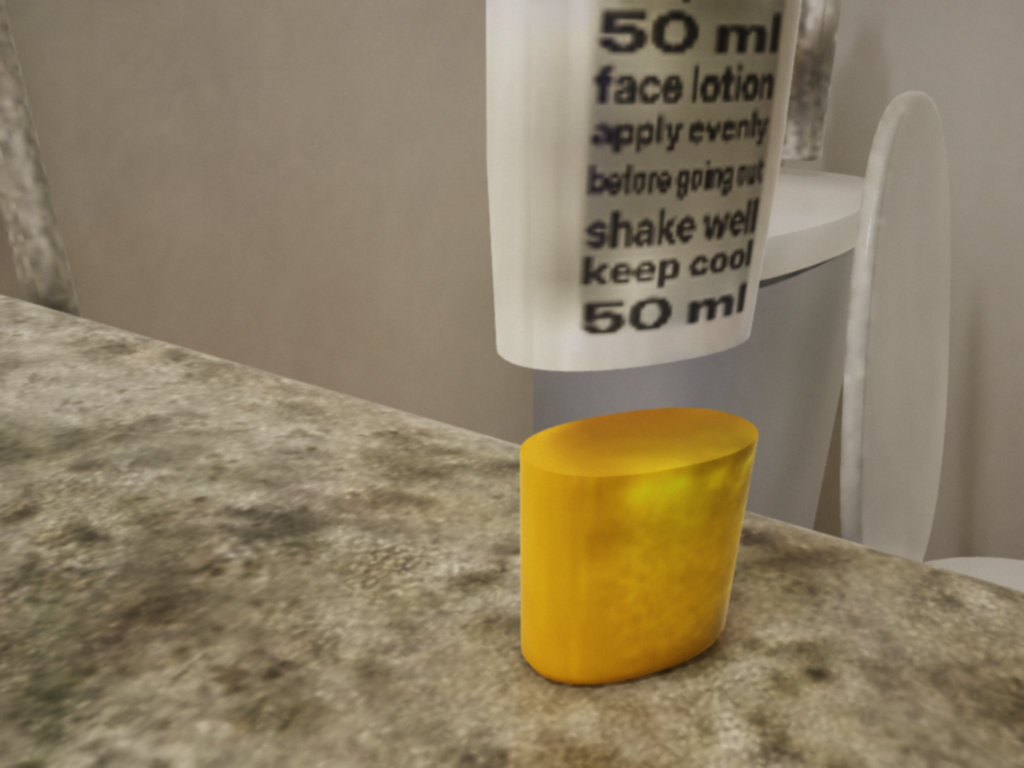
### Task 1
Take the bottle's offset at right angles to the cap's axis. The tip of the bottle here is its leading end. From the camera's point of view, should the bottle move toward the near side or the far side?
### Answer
Toward the far side.
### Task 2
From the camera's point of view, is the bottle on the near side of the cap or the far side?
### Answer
The near side.
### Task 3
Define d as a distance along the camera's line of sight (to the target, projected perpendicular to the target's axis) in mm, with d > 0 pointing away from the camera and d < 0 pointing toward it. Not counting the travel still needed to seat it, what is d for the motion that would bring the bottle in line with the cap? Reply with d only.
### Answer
2.6
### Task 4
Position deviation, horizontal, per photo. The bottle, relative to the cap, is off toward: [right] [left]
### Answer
Left
